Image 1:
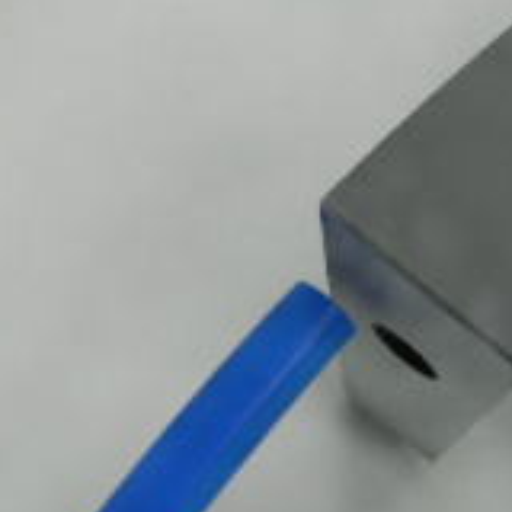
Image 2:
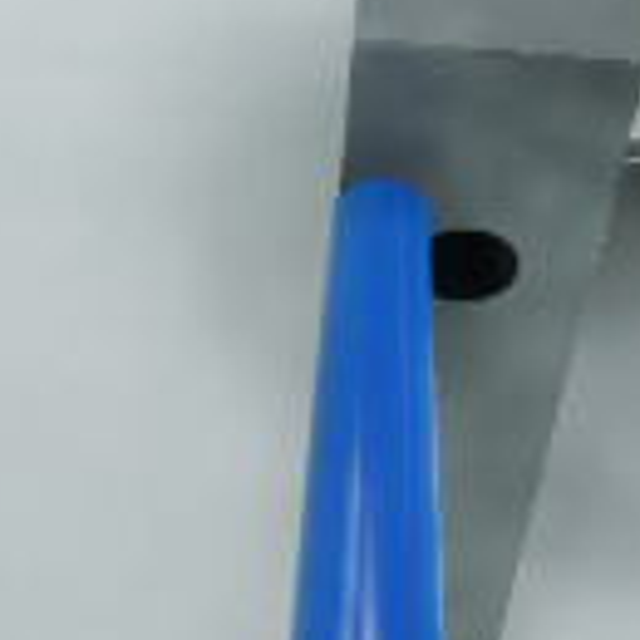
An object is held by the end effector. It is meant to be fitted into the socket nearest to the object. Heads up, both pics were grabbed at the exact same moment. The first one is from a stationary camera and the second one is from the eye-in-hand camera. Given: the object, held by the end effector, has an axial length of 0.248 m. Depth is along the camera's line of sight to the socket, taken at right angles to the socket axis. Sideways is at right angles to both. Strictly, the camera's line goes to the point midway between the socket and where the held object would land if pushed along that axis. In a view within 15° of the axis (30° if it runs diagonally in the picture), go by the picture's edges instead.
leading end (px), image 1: [326, 306]
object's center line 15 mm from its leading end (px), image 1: [227, 416]
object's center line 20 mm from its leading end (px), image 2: [369, 409]
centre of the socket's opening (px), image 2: [464, 266]
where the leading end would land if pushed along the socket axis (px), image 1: [347, 283]
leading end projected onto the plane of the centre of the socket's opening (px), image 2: [379, 189]
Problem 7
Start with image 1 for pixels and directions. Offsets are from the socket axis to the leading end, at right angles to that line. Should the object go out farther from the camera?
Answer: Yes
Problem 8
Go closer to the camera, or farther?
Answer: Farther.
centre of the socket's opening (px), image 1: [404, 352]
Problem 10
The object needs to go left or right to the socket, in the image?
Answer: Right
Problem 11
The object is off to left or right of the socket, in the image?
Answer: Left
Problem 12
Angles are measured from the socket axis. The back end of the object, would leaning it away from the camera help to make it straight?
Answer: Yes
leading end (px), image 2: [378, 215]
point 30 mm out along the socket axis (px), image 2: [484, 601]
